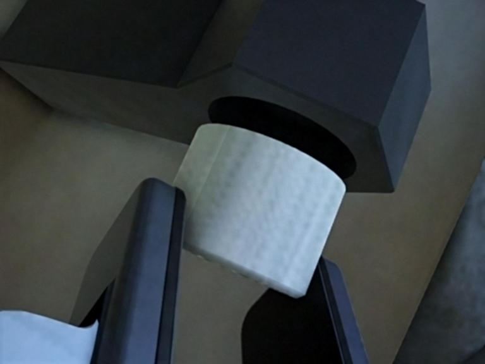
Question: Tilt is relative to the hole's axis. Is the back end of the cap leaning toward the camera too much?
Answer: No
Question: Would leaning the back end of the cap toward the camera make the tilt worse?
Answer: No
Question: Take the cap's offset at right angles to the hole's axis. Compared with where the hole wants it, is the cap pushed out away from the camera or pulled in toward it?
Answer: Pulled in
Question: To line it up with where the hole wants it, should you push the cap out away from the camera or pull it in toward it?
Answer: Push out
